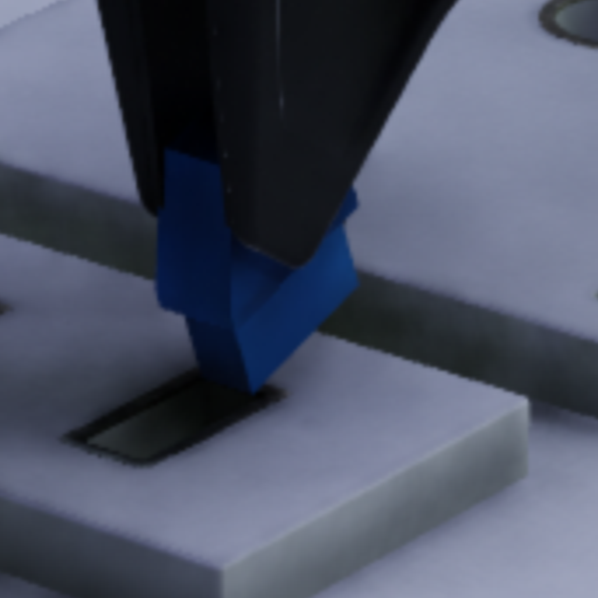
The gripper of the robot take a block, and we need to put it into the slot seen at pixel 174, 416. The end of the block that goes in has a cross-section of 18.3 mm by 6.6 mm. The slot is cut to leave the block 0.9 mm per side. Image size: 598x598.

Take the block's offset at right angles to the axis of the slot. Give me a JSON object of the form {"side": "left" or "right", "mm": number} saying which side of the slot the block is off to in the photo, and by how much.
{"side": "right", "mm": 11}
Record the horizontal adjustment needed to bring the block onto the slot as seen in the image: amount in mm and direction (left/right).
11 mm left
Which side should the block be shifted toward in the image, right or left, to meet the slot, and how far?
Left, 11 mm
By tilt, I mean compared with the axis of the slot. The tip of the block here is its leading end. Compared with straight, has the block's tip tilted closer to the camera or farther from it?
Farther from the camera.
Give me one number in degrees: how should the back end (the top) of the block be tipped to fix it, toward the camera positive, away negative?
-16°
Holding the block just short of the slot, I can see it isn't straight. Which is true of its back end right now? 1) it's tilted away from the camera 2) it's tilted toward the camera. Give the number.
2
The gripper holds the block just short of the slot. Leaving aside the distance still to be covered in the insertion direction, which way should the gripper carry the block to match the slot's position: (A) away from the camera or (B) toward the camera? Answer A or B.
B
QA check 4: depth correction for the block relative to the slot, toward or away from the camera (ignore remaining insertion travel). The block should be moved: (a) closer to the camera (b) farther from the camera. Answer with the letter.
a
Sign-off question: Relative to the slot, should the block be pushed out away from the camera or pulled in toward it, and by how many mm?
In toward the camera, 9 mm
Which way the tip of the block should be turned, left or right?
It should be turned to the left.
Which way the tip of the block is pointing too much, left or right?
It points too much to the right.
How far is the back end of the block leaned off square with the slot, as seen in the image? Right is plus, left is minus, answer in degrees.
-12°
